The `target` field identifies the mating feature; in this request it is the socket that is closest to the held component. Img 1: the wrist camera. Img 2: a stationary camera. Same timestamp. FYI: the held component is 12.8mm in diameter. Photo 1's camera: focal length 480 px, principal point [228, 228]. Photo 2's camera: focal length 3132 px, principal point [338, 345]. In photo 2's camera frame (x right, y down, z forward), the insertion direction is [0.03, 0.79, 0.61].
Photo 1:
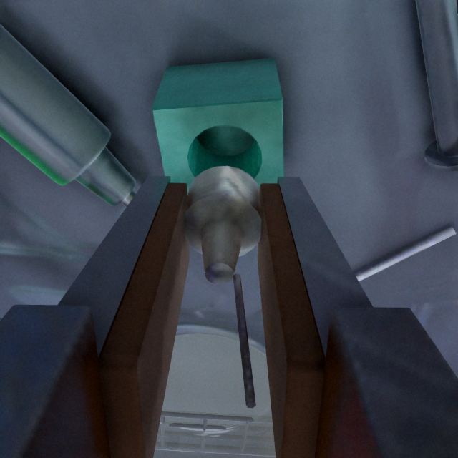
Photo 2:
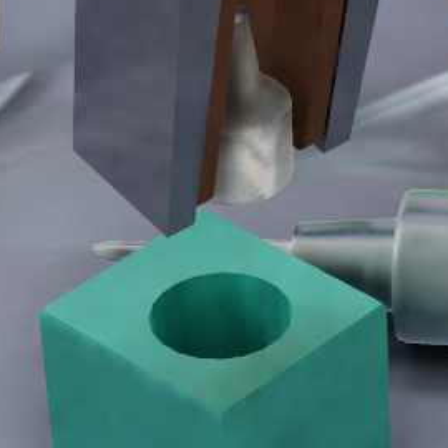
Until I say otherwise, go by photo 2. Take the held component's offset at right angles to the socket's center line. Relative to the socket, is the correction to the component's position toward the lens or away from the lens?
Away from the lens
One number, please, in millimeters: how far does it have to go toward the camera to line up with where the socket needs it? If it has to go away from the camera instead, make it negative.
-3.8 mm
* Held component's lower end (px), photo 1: [224, 198]
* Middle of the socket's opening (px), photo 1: [224, 159]
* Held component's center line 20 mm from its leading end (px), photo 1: [219, 274]
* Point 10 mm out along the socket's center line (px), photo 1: [223, 183]
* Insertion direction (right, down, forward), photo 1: [0.02, -0.60, 0.80]
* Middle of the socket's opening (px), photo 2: [220, 315]
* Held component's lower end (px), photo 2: [233, 171]
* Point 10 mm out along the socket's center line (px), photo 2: [216, 243]
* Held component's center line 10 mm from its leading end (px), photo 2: [230, 93]
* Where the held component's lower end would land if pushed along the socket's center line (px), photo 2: [242, 334]
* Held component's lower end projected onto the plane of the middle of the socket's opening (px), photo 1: [227, 141]
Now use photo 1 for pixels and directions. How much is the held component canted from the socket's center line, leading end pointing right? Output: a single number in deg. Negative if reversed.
1
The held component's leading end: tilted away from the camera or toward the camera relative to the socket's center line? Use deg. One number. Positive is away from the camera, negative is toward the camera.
0
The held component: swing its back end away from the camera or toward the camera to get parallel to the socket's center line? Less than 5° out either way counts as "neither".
neither
